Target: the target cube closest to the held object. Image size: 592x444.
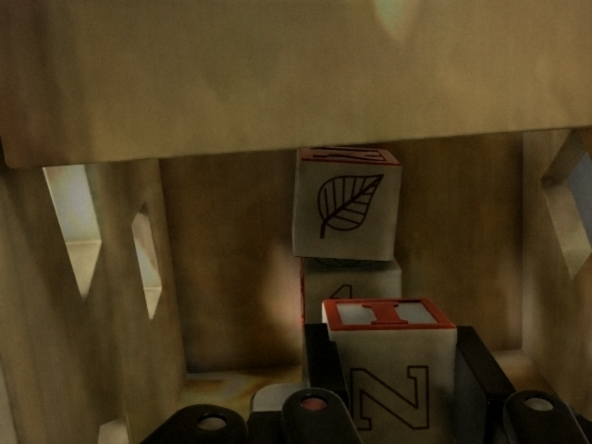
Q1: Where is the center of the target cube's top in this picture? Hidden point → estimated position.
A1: (353, 318)
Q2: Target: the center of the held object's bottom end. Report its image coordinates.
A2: (375, 352)
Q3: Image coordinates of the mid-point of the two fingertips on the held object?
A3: (384, 362)
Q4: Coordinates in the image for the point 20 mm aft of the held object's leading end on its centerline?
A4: (387, 378)
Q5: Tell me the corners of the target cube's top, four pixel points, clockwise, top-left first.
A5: (302, 273), (403, 270), (402, 361), (304, 364)
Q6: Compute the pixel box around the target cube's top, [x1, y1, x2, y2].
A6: [302, 270, 403, 364]
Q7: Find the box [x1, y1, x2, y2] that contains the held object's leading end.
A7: [321, 296, 430, 407]
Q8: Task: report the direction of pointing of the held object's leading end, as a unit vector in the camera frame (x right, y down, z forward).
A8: [-0.03, -0.13, 0.99]
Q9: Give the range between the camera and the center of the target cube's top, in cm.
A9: 21.4 cm
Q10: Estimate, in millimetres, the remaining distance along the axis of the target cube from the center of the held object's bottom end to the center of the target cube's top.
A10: 23 mm
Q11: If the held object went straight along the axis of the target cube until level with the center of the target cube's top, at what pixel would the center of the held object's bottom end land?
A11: (366, 319)
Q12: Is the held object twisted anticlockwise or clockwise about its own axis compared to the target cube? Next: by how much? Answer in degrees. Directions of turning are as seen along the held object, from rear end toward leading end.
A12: 1.0 deg clockwise
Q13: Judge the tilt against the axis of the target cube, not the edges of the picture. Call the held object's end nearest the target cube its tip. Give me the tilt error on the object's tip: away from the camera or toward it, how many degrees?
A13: Away from the camera, 6.8°
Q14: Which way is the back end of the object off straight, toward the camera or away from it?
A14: Toward the camera, by 6.8°.
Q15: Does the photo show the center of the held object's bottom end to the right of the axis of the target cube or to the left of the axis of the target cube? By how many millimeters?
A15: 4 mm right
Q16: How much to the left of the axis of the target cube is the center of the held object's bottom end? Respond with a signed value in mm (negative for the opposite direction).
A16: -4
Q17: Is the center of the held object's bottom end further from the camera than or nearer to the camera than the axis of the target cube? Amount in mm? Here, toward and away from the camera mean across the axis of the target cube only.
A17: 2 mm further
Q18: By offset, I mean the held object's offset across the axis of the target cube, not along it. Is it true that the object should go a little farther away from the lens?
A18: No
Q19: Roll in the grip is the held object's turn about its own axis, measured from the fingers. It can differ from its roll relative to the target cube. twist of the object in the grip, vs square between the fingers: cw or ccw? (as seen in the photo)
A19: ccw
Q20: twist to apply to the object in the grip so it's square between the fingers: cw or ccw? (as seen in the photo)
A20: cw
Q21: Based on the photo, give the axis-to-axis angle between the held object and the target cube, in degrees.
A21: 7.3
